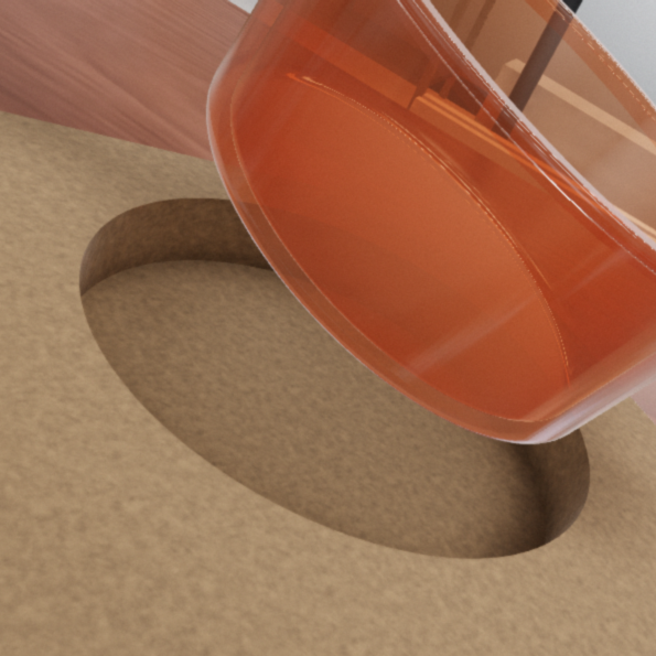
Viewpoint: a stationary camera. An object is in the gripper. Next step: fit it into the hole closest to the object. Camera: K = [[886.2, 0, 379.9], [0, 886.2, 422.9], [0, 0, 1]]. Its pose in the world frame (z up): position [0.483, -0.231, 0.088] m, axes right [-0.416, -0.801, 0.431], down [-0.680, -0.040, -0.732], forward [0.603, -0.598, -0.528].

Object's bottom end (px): [408, 248]
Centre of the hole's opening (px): [356, 349]
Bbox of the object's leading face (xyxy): [202, 68, 573, 449]
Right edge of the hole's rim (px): [590, 476]
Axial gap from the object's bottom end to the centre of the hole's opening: 13 mm
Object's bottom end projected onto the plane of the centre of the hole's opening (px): [375, 310]
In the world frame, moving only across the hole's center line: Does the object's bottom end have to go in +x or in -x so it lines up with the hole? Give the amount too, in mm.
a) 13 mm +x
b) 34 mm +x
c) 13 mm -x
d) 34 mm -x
c
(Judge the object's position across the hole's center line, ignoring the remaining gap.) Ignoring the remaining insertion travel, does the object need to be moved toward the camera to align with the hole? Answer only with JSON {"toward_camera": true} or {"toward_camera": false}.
{"toward_camera": true}
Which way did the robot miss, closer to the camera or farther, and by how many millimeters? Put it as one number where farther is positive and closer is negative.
+16 mm
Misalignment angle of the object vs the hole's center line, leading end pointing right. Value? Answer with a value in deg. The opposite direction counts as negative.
-15
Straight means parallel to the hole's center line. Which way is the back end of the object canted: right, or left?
It's canted right.
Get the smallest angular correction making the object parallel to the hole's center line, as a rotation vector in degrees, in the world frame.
[-10, 12, 0]
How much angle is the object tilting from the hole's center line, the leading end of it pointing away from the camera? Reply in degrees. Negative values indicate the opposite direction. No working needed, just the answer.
3
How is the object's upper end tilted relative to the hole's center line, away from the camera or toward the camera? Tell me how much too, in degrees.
Toward, 3°
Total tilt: 16°
